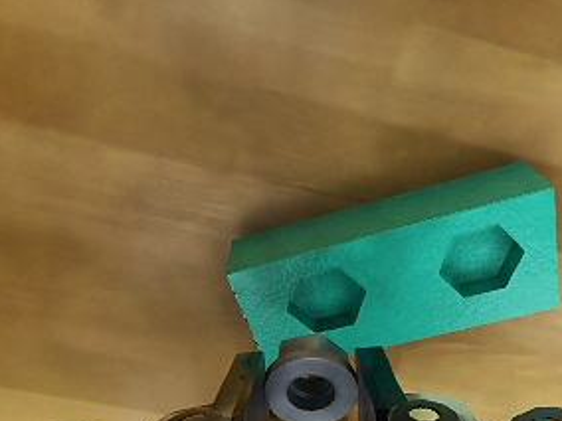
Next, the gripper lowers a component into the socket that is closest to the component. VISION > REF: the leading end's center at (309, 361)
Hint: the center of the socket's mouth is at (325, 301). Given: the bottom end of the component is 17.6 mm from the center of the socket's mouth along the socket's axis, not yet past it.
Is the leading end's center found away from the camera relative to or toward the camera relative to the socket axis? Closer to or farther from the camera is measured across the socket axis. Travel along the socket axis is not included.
Away

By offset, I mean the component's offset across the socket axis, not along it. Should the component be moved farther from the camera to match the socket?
No
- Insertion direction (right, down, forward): [-0.02, -0.49, 0.87]
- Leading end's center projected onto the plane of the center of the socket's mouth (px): (307, 320)
